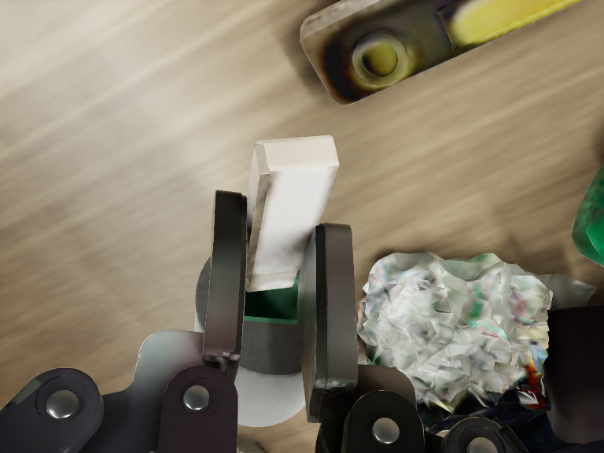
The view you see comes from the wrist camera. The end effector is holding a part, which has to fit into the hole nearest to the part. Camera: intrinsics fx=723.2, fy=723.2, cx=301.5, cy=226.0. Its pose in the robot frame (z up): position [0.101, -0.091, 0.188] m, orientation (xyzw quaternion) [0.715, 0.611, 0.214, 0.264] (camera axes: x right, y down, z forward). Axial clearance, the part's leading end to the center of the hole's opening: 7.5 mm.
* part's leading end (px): [268, 281]
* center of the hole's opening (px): [276, 297]
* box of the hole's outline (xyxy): [236, 272, 314, 324]
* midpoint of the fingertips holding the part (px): [281, 223]
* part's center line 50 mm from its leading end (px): [293, 176]
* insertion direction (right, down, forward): [-0.14, 0.46, 0.88]
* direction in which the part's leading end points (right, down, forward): [-0.13, 0.45, 0.88]
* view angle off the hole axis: 22 degrees
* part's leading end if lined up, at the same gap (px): [279, 286]
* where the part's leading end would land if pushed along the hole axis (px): [265, 293]

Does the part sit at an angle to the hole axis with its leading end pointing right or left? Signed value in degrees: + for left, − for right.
0

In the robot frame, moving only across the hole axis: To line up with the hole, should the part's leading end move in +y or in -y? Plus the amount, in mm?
+y, 2.5 mm

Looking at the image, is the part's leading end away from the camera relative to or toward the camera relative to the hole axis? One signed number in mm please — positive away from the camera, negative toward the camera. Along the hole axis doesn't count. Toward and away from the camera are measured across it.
0.5

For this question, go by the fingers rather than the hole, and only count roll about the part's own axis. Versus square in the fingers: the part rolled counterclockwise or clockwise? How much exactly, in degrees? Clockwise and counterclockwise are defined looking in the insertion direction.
counterclockwise, 12 degrees

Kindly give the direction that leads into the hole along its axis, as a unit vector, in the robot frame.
[0.88, -0.29, -0.38]

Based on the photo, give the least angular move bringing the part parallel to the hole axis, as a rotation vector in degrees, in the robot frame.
[0, 0, 0]

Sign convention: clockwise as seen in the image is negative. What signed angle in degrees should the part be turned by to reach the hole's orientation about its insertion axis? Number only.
-15

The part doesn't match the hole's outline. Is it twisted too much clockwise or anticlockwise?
anticlockwise
